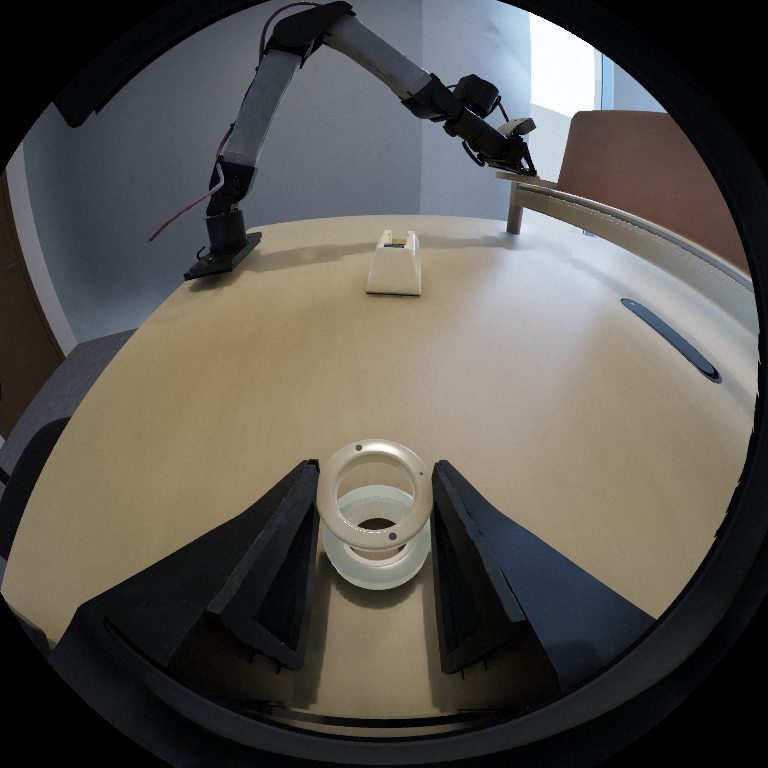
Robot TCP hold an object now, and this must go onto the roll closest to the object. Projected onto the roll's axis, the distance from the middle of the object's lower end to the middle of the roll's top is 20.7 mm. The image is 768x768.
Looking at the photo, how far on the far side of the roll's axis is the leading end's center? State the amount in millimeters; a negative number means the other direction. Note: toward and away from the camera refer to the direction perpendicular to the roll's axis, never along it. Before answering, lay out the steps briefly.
Leading end at (375, 497), roll at (377, 529)
Gap along the axis ≈ 20.7 mm
Pushed straight on, it lands at (376, 521)
Its miss has a component of 8.8 px to the far side
Scale that way ≈ 2.25 px/mm
Offset = 8.8 / 2.25 = 3.9 mm
Answer: 3.9
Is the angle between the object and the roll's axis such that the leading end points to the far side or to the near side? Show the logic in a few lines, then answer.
If it were straight, the object would be seen about 28° from end-on
It's seen about 18° from end-on
Its back end leans 28 - 18 = 10° to the near side, so its leading end points to the far side
Answer: far side
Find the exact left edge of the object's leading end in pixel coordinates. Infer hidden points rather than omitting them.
(319, 499)
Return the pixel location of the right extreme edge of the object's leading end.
(430, 493)
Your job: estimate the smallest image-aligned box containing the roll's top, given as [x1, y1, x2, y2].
[323, 484, 431, 582]
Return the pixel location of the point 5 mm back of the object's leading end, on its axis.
(374, 493)
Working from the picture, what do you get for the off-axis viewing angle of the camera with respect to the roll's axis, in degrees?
22 deg
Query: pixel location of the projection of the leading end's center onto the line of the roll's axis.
(375, 507)
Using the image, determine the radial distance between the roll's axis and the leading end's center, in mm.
3.9 mm
